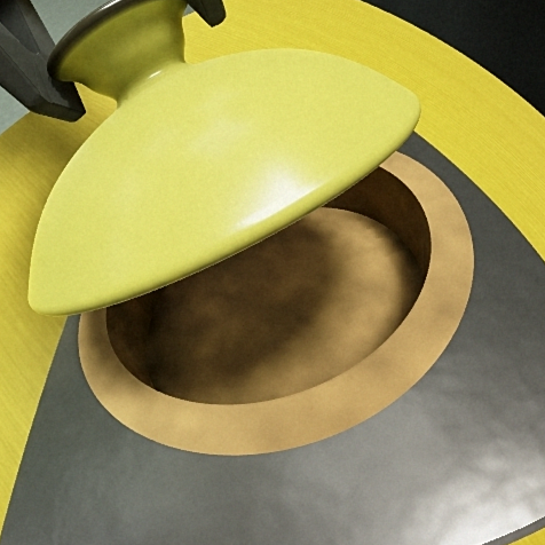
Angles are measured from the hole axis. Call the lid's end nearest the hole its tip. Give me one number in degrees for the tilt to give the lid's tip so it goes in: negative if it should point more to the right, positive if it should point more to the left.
+3°

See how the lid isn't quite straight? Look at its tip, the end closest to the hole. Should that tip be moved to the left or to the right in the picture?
Left

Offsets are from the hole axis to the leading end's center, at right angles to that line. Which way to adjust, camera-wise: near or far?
Far.

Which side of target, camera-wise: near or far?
Near.

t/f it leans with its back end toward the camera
false

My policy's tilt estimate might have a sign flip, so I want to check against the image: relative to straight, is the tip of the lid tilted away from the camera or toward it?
The tip is tilted toward the camera.

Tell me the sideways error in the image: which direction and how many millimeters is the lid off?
Left, 2.0 mm

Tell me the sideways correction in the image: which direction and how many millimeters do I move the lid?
Right, 2.0 mm

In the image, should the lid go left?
No
